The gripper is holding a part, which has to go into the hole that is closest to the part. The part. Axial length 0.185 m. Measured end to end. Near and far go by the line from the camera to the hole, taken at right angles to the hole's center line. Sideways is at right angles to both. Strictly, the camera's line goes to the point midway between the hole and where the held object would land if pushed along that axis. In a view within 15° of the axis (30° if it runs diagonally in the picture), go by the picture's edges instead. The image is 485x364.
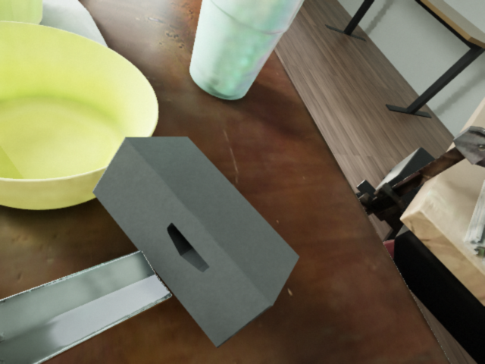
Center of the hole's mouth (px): (185, 250)
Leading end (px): (155, 273)
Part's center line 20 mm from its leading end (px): (104, 296)
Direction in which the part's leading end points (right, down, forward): [0.35, 0.03, 0.94]
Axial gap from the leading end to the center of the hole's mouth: 14.7 mm
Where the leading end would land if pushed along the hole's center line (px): (182, 256)

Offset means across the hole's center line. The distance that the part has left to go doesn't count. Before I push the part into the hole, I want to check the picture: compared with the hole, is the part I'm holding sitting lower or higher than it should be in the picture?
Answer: lower

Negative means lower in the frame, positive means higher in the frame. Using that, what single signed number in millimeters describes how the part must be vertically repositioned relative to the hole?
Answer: +1.3 mm

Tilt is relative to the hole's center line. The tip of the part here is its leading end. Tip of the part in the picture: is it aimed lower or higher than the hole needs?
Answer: lower

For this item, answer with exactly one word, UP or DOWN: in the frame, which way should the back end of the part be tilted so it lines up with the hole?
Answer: DOWN

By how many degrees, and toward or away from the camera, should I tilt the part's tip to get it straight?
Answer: 8 degrees, toward the camera.

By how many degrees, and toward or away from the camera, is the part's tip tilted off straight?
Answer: 8 degrees, away from the camera.

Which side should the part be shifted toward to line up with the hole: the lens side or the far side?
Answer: the lens side
